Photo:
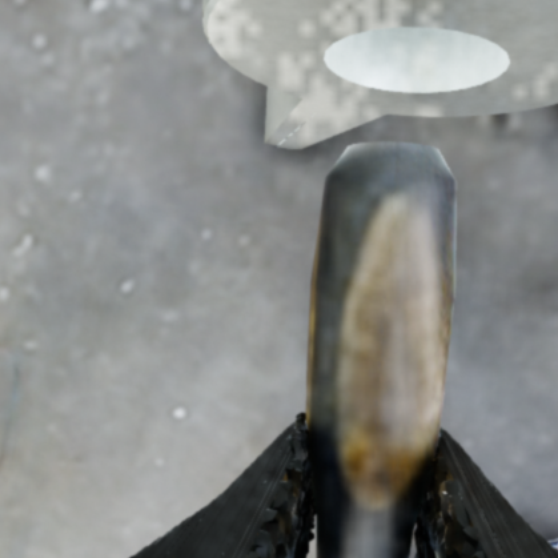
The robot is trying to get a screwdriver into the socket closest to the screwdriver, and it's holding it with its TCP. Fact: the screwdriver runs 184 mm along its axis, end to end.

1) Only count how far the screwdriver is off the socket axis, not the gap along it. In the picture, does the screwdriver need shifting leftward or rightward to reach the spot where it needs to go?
It needs shifting rightward.
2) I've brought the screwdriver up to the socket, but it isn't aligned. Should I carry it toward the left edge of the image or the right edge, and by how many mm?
The right edge, 2.1 mm
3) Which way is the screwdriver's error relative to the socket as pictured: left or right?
Left
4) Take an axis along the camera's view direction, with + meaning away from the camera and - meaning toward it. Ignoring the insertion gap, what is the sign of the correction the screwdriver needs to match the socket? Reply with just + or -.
-
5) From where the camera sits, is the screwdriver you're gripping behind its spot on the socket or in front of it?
Behind
